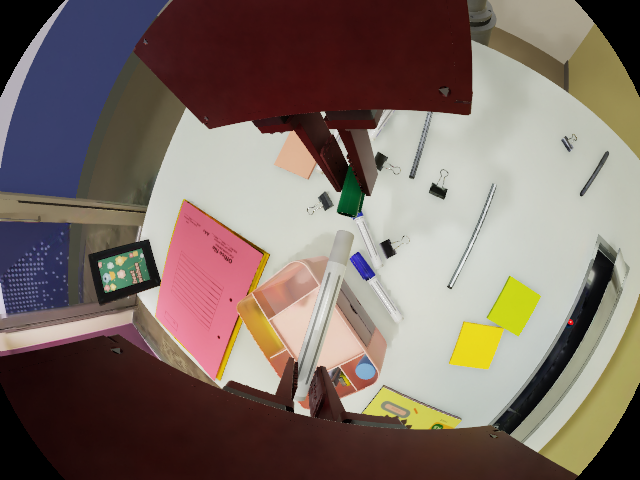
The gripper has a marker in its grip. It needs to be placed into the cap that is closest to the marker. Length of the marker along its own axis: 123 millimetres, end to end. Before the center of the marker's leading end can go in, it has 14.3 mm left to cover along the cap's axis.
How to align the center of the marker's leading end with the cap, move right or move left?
Left

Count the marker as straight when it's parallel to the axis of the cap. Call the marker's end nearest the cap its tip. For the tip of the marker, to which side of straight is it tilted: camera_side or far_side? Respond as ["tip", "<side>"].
["tip", "far_side"]

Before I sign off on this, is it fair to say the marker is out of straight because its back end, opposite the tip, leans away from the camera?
No

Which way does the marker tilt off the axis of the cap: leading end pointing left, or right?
Right

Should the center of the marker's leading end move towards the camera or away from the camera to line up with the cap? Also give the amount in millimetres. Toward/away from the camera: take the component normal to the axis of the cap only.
Unclear from this view: probably between 0 mm and 21 mm away. I'd look again from closer, or from another side.
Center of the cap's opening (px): (346, 214)
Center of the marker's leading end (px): (345, 233)
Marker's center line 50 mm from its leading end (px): (326, 300)
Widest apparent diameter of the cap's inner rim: 19 px
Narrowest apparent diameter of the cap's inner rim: 3 px
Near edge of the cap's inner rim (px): (346, 213)
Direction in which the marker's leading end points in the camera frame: [0.29, -0.92, 0.28]
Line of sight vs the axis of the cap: 81°
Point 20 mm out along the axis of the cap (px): (340, 240)
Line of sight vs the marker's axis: 71°
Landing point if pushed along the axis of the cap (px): (350, 214)
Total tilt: 15°
